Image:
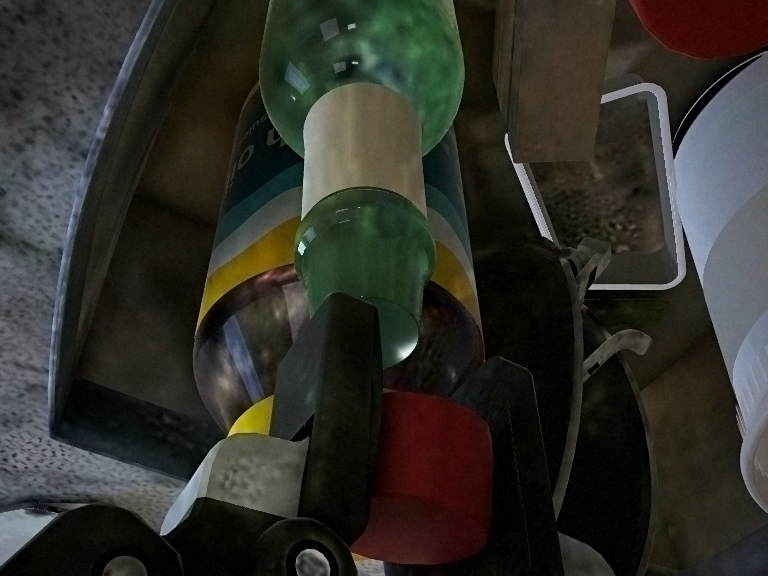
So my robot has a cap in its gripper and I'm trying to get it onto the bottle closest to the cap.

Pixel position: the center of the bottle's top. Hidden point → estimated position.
(366, 335)
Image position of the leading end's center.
(410, 433)
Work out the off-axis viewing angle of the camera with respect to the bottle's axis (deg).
46 degrees
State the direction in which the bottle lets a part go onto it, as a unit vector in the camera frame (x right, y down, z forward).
[-0.02, -0.68, 0.73]
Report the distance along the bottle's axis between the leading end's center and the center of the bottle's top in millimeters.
22 mm
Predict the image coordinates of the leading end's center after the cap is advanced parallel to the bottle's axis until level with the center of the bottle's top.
(404, 325)
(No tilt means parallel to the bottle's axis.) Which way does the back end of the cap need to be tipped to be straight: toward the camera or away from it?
The back end needs to be tipped toward the camera.
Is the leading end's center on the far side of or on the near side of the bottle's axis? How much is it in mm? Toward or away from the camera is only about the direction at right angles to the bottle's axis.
Near side, 2 mm
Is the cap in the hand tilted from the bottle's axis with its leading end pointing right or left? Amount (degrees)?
Right, 8 degrees
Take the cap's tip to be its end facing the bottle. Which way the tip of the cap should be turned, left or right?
It should be turned to the left.
